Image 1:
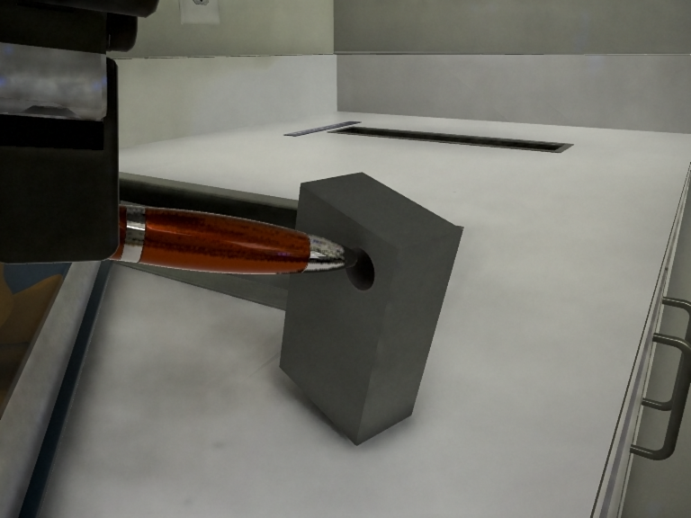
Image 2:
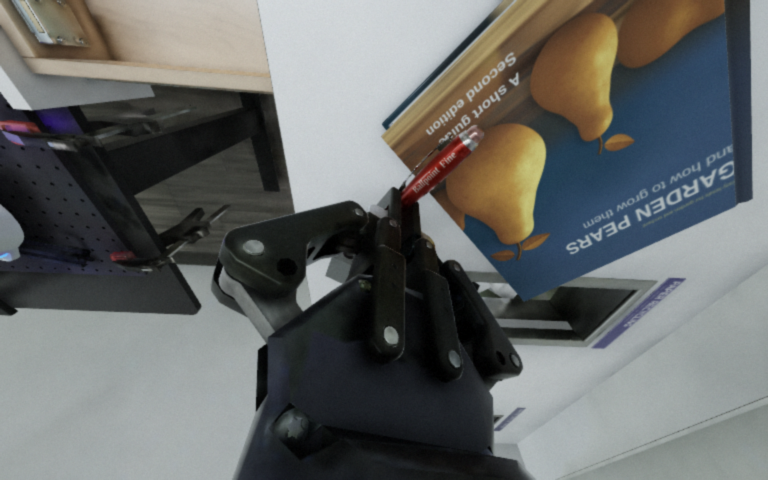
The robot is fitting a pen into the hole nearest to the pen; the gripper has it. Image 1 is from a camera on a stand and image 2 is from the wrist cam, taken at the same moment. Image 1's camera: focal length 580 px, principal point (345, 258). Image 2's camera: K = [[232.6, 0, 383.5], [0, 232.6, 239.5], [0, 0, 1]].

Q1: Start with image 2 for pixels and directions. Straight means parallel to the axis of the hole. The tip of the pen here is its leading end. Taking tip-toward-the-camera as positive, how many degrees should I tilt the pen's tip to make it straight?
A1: 14 degrees

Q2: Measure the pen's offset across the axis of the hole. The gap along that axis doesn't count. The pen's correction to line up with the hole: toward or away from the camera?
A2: Away

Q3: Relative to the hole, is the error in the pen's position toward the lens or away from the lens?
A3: Toward the lens

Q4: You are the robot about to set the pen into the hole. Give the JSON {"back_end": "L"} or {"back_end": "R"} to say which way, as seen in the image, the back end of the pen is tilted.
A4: {"back_end": "R"}

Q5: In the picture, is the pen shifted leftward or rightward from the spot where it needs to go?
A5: It's shifted leftward.
